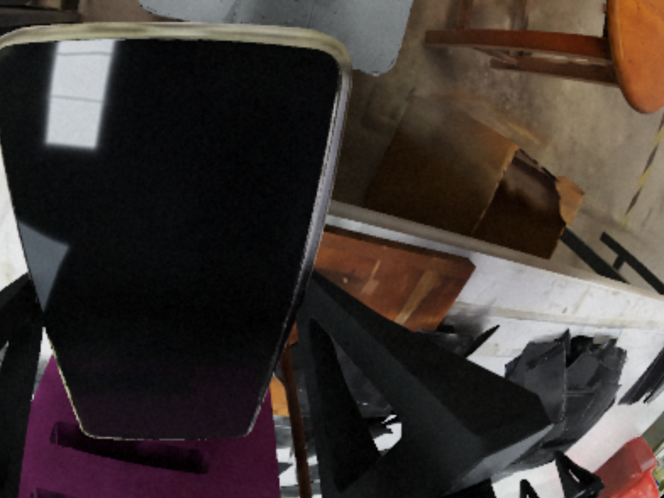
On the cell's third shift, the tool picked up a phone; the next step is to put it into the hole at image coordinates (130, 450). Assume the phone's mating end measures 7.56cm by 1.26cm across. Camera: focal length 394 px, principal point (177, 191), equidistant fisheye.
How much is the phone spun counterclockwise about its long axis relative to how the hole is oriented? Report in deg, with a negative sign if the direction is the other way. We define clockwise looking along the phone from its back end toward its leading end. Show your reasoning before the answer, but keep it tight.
Across its leading end, its midline runs from (90, 427) to (244, 427)
Matched to the hole, that would run from (92, 420) to (244, 434)
So it's rolled about 6° counterclockwise
Answer: 6

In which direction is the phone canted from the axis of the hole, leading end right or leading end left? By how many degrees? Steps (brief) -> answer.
Leading end at (167, 430)
50 mm back along its center line: (167, 373)
If it were straight, that would be at (194, 366)
The difference has a component of 22.7 px left
At about 2.75 px/mm, that's 22.7 / 2.75 = 8.3 mm
Its back end leans asin(8.3 / 50) = 10° that way, so its leading end points right
Answer: Right, 10 degrees

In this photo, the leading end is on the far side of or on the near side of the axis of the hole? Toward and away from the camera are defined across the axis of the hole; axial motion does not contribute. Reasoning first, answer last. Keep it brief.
Leading end at (167, 430), hole at (130, 450)
Gap along the axis ≈ 16.7 mm
Pushed straight in, it lands at (160, 445)
Its miss has a component of 13.9 px to the far side
Scale that way ≈ 1.73 px/mm
Offset = 13.9 / 1.73 = 8.0 mm
Answer: Far side

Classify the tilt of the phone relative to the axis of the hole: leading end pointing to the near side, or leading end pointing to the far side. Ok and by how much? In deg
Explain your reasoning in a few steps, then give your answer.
Leading end at (167, 430)
50 mm back along its center line: (167, 373)
If it were straight, that would be at (194, 366)
The difference has a component of 13.7 px to the near side
At about 2.05 px/mm, that's 13.7 / 2.05 = 6.7 mm
Its back end leans asin(6.7 / 50) = 8° that way, so its leading end points to the far side
Answer: Far side, 8 degrees

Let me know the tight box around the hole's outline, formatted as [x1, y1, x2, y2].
[48, 419, 209, 475]

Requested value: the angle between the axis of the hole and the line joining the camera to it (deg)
27 degrees

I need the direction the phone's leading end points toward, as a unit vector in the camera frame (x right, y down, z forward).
[-0.02, 0.86, 0.51]

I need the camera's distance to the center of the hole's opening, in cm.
20.1 cm

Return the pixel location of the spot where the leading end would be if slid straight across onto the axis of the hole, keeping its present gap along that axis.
(135, 434)
